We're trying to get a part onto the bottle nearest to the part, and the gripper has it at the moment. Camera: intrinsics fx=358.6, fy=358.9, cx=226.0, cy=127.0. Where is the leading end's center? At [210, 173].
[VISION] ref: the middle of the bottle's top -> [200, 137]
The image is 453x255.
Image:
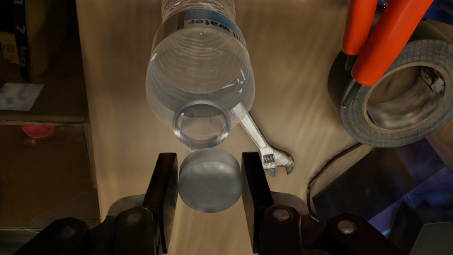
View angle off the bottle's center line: 40°
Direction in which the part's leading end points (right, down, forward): [-0.04, -0.53, 0.85]
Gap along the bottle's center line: 25.8 mm
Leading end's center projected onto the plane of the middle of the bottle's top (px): [209, 134]
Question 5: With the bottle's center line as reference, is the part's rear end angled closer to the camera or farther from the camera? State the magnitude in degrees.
7° closer
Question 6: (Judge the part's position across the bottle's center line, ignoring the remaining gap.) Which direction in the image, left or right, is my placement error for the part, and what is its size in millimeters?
Right, 4.1 mm
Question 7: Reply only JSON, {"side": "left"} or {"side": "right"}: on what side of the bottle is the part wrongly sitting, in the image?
{"side": "right"}
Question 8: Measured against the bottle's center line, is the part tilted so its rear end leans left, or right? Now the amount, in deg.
1° left
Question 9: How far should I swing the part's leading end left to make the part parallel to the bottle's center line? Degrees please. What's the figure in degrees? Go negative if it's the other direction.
1
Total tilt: 7°
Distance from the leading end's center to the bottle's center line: 4.5 mm
